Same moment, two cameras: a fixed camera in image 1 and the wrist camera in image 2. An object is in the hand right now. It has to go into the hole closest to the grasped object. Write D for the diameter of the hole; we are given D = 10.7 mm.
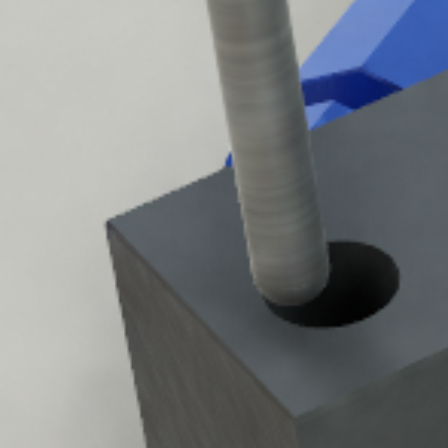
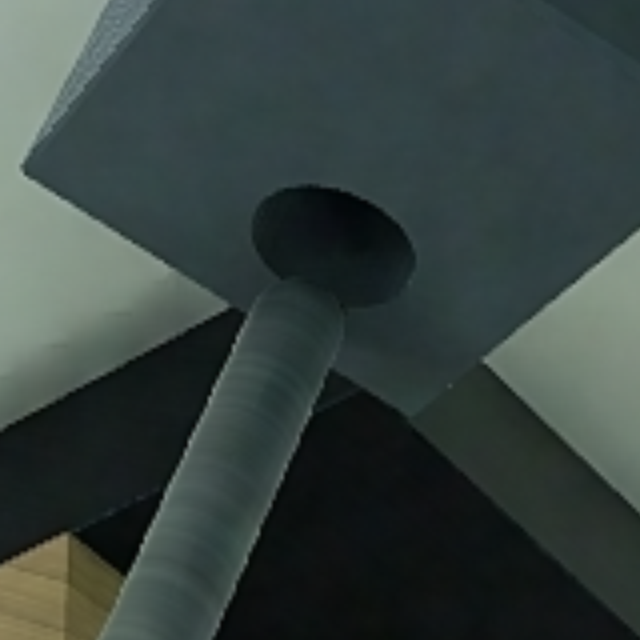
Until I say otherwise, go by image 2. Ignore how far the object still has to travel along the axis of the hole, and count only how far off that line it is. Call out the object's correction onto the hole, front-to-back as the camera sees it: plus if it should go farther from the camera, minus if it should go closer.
-3.6 mm

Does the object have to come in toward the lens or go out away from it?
in

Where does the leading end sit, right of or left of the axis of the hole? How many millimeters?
0.1 mm left

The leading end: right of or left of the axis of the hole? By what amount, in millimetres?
0.1 mm left
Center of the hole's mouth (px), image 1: [331, 284]
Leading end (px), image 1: [295, 297]
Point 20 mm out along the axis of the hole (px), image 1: [299, 79]
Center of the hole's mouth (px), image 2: [332, 247]
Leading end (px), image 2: [311, 291]
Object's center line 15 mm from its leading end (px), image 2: [232, 467]
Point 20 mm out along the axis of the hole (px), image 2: [228, 487]
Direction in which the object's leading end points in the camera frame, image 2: [0.41, -0.74, 0.53]
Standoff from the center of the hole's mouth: 1.0 mm
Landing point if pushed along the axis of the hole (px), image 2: [316, 280]
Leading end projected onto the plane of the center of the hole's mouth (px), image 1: [297, 307]

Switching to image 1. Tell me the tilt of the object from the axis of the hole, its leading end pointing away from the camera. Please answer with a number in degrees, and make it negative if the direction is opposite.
0
